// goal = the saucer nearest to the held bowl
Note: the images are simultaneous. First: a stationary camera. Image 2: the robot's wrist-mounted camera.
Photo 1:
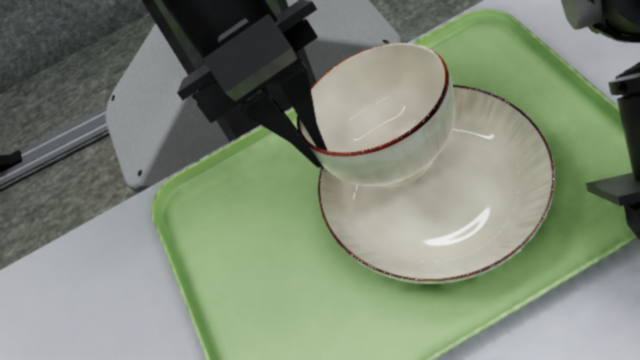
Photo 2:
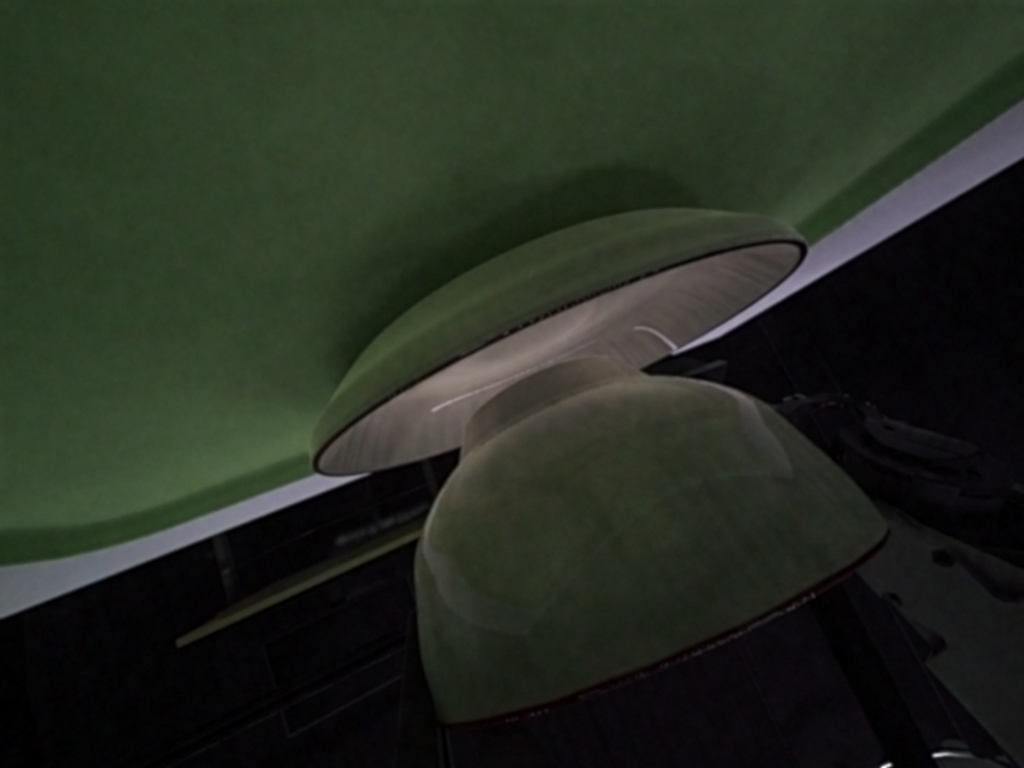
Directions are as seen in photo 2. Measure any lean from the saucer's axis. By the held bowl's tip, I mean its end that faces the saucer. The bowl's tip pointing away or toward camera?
away
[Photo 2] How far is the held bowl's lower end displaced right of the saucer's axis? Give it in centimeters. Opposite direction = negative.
-0.64
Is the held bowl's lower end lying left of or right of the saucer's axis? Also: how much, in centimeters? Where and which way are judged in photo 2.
0.64 cm left
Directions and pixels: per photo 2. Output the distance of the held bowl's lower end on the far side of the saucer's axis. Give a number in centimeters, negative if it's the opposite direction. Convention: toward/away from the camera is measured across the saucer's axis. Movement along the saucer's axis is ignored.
-2.47
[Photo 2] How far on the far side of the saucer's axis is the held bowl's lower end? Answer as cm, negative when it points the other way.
-2.47
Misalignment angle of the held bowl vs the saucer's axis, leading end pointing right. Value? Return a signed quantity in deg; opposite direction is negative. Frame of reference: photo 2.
-0.9
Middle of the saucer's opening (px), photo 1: [430, 173]
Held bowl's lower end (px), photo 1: [399, 159]
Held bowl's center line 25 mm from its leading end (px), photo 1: [388, 137]
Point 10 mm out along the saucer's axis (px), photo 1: [429, 166]
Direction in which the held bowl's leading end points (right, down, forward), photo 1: [0.40, 0.64, 0.66]
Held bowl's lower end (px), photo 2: [546, 405]
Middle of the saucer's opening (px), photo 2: [556, 385]
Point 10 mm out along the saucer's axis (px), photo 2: [567, 408]
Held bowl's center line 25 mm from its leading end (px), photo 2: [577, 474]
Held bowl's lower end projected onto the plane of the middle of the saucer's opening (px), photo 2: [536, 383]
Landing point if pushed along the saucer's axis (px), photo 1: [400, 164]
